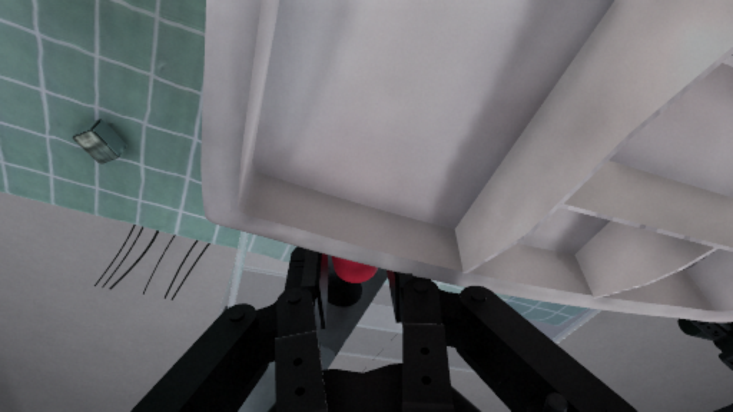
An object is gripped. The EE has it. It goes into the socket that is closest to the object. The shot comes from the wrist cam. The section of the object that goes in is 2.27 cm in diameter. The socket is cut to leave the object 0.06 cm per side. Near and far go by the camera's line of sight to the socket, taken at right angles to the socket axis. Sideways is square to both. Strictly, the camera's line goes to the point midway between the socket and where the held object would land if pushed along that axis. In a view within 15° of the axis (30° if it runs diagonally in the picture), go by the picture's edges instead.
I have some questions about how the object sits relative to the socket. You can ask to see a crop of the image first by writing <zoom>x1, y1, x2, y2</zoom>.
<zoom>270, 220, 420, 370</zoom>
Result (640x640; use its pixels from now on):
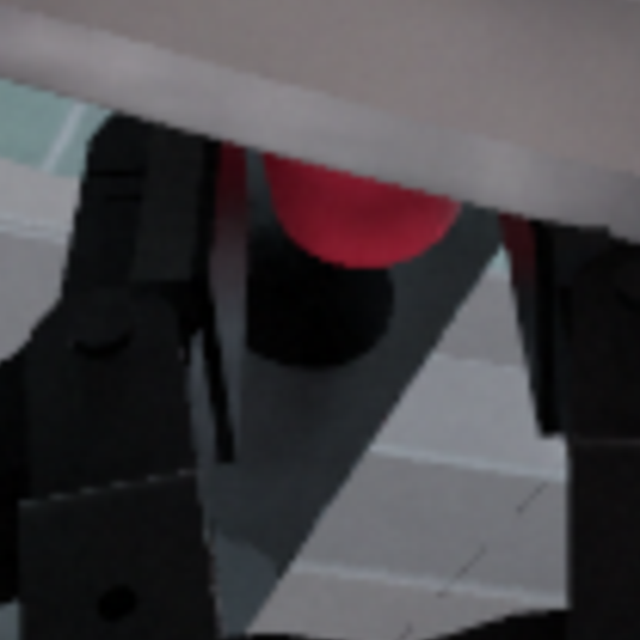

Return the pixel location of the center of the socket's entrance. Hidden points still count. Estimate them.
(297,279)

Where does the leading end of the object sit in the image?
(368,197)

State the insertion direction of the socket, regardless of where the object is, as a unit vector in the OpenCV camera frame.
[-0.34, 0.69, 0.64]

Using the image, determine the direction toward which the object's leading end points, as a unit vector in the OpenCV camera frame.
[0.01, 0.70, 0.72]

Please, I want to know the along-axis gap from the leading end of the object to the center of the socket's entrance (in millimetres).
19.1 mm

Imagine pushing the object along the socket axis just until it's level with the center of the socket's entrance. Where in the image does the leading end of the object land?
(315,293)

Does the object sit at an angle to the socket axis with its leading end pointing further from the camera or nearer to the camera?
Further

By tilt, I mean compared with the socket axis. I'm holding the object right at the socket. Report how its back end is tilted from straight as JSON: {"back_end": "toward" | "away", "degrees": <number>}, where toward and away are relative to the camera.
{"back_end": "toward", "degrees": 10}

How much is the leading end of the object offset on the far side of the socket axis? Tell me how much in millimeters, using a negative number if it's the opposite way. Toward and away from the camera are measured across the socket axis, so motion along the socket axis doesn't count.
-0.6
